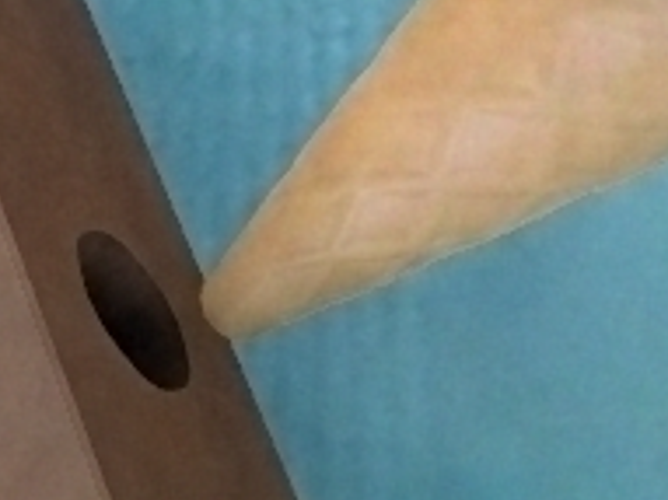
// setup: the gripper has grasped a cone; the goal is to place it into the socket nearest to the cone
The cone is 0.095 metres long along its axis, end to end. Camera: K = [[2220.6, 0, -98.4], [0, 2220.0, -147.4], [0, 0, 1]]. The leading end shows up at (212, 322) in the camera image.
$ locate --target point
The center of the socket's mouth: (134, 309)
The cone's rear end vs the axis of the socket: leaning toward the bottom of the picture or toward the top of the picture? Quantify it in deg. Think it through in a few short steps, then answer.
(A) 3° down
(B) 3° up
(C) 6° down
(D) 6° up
Leading end at (212, 322)
30 mm back along its center line: (507, 92)
If it were straight, that would be at (533, 129)
The difference has a component of 45.0 px toward the top of the picture
At about 13.66 px/mm, that's 45.0 / 13.66 = 3.3 mm
Its rear end leans asin(3.3 / 30) = 6° that way, so its leading end points toward the bottom of the picture
=> D
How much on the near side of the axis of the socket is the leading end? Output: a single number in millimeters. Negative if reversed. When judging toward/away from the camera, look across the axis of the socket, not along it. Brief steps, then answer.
Leading end at (212, 322), socket at (134, 309)
Gap along the axis ≈ 2.6 mm
Pushed straight in, it lands at (186, 337)
Its miss has a component of 30.2 px to the far side
Scale that way ≈ 4.63 px/mm
Offset = 30.2 / 4.63 = 6.5 mm
=> -6.5
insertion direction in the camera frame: [-0.75, 0.56, 0.35]
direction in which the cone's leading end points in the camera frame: [-0.70, 0.64, 0.31]
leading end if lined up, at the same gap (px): (160, 293)
